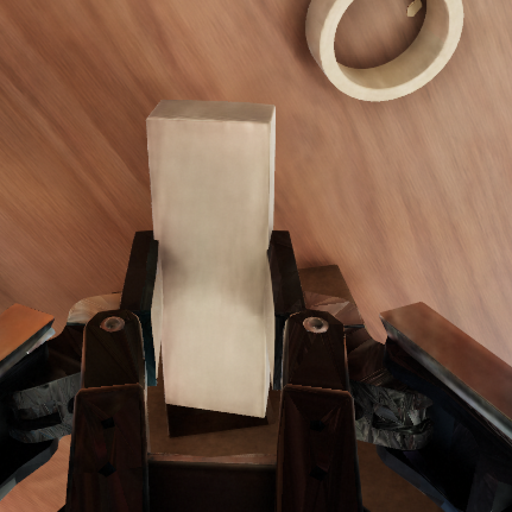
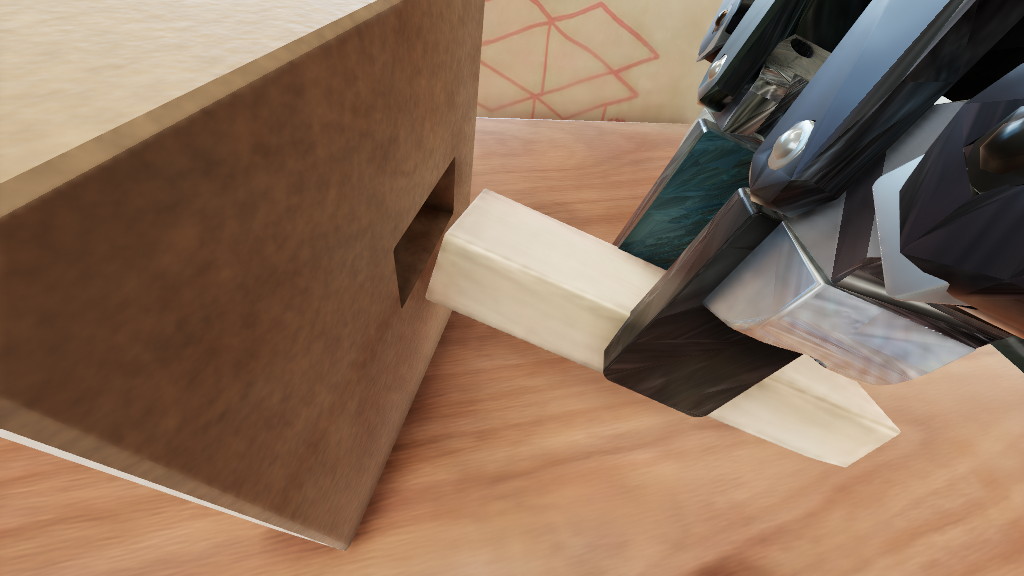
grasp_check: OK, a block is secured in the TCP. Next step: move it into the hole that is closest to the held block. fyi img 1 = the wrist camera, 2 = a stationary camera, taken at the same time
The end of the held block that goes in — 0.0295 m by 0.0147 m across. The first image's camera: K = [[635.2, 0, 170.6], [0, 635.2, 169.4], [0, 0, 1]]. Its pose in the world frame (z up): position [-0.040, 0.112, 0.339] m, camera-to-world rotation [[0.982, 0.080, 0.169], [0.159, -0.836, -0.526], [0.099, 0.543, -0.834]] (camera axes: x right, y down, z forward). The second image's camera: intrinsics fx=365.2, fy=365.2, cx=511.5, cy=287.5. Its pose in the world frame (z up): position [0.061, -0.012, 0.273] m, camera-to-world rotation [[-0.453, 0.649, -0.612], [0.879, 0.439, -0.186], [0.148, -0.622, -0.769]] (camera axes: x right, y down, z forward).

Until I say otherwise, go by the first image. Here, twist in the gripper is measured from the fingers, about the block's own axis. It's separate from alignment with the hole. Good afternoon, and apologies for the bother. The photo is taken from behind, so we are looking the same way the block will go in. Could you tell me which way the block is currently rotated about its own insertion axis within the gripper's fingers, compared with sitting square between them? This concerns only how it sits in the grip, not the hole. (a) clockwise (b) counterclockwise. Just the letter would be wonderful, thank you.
a

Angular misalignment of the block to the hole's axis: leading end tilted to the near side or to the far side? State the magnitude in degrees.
8.8° to the near side

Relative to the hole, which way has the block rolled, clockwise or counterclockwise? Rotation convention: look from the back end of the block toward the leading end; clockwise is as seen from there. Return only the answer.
Clockwise

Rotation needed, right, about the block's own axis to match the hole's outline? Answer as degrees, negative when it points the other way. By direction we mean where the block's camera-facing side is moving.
18.3

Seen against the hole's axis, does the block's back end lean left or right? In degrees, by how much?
1.3° right

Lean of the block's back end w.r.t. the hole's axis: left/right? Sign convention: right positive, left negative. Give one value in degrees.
1.3

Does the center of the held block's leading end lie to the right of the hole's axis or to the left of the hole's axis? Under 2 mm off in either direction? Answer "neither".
neither
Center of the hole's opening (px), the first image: x=217, y=405
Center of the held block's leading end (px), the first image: x=218, y=393
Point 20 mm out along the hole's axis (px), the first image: x=215, y=362
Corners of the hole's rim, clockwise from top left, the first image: x=163, y=389, x=263, y=375, x=276, y=423, x=168, y=438
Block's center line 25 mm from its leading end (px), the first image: x=216, y=326
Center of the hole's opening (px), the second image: x=429, y=228
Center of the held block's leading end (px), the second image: x=457, y=236
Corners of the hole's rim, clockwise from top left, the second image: x=455, y=155, x=453, y=215, x=401, y=309, x=392, y=250
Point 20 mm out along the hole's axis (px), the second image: x=519, y=253
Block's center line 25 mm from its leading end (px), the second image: x=564, y=282
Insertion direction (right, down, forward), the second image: [-0.96, -0.27, 0.03]
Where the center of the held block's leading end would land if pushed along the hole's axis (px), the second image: x=429, y=229
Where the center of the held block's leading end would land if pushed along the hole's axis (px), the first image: x=219, y=406

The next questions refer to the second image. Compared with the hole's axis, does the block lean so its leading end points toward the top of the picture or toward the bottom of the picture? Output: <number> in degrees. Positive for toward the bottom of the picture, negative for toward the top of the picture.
-7.6

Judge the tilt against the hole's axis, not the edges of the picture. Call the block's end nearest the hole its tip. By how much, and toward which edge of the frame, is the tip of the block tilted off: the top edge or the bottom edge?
7.6° toward the top edge
